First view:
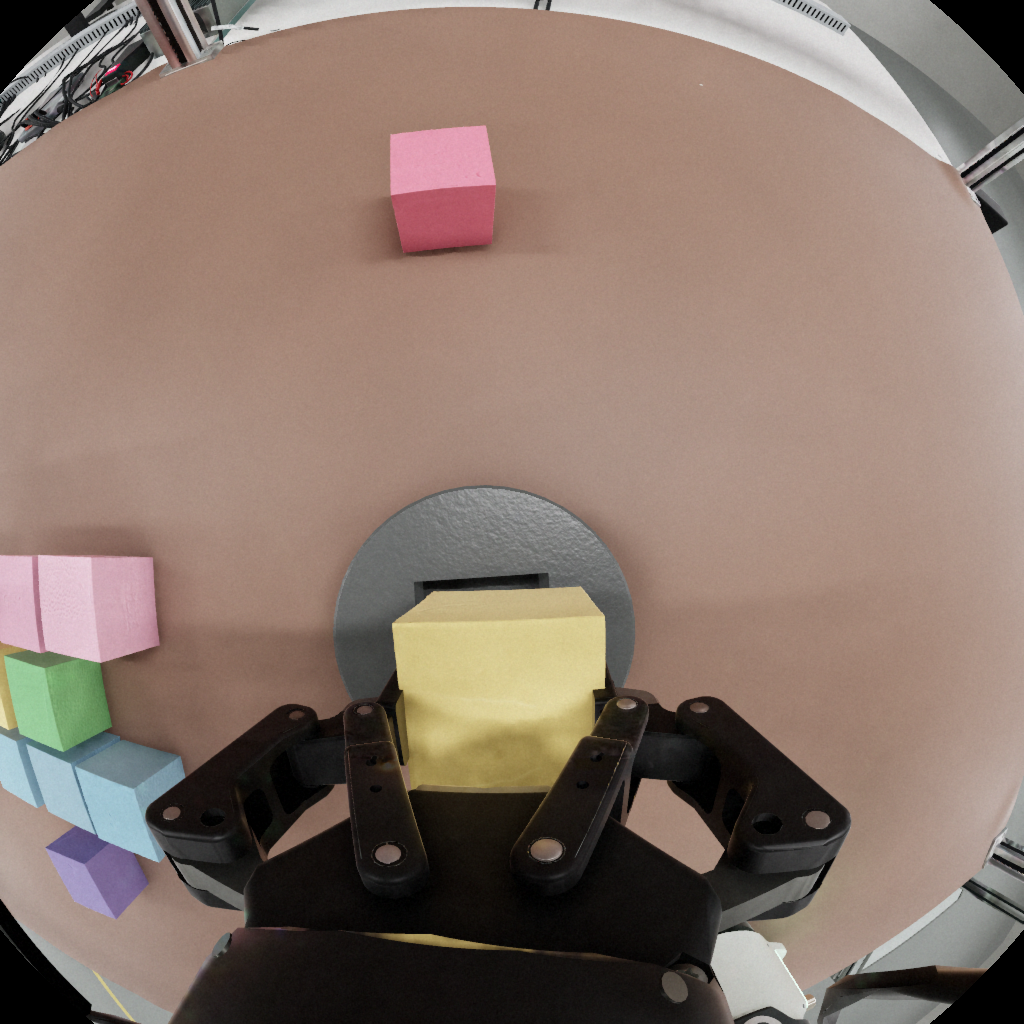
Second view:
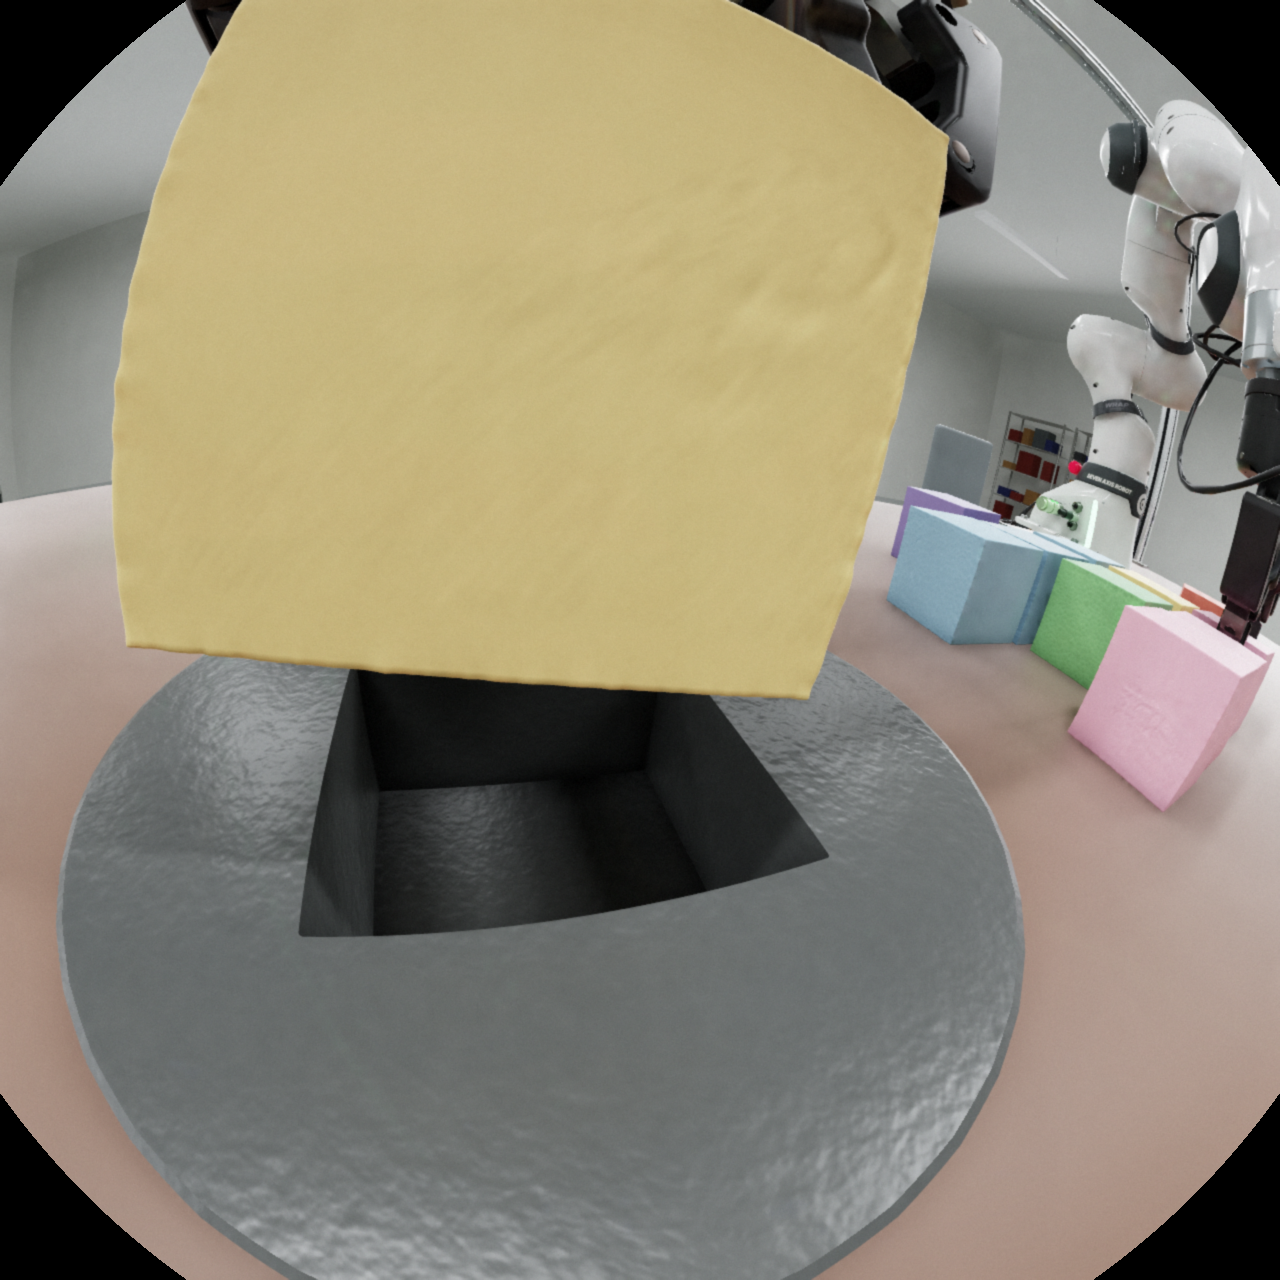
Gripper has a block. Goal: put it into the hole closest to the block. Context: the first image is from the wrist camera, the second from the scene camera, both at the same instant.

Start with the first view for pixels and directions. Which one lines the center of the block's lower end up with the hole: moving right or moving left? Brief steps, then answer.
Leading end at x=509, y=658, hole at x=485, y=642
Gap along the axis ≈ 26.6 mm
Pushed straight in, it lands at x=505, y=644
Its miss has a component of 19.8 px right
Scale that way ≈ 2.09 px/mm
Offset = 19.8 / 2.09 = 9.5 mm
So: left
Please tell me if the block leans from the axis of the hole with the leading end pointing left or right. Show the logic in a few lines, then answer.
Leading end at x=509, y=658
50 mm back along its center line: x=502, y=706
If it were straight, that would be at x=521, y=698
The difference has a component of 19.1 px left
At about 3.16 px/mm, that's 19.1 / 3.16 = 6.0 mm
Its back end leans asin(6.0 / 50) = 7° that way, so its leading end points right
So: right
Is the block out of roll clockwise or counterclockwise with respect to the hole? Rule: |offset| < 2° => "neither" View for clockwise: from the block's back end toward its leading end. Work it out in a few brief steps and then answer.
Across its leading end, its midline runs from x=436, y=659 to x=583, y=655
Matched to the hole, that would run from x=437, y=660 to x=583, y=654
So it's rolled about 1° clockwise
So: neither
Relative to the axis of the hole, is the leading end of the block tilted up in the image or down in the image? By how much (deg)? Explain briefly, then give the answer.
Leading end at x=509, y=658
50 mm back along its center line: x=502, y=706
If it were straight, that would be at x=521, y=698
The difference has a component of 7.6 px down in the image
At about 2.88 px/mm, that's 7.6 / 2.88 = 2.6 mm
Its back end leans asin(2.6 / 50) = 3° that way, so its leading end points up in the image
So: 3° up
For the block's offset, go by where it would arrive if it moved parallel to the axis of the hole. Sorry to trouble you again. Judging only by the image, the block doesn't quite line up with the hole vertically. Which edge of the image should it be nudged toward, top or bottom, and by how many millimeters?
Top, 1.3 mm
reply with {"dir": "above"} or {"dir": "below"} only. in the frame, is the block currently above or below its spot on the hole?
{"dir": "below"}
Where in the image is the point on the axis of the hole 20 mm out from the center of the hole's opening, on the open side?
x=486, y=652
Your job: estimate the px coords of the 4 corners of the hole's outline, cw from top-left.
x=413, y=581, x=548, y=572, x=555, y=696, x=424, y=706
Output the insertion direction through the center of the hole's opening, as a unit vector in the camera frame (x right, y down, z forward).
[-0.08, 0.06, 0.99]
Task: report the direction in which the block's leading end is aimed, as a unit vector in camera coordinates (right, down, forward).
[0.04, 0.01, 1.00]
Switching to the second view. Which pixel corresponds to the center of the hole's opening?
x=541, y=742
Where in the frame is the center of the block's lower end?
x=474, y=569
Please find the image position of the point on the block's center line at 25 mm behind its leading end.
x=510, y=371
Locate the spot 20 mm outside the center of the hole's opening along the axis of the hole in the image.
x=546, y=620
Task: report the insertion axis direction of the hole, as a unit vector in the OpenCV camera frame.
[-0.12, 0.89, 0.44]
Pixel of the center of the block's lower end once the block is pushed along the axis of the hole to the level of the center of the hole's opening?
x=478, y=738
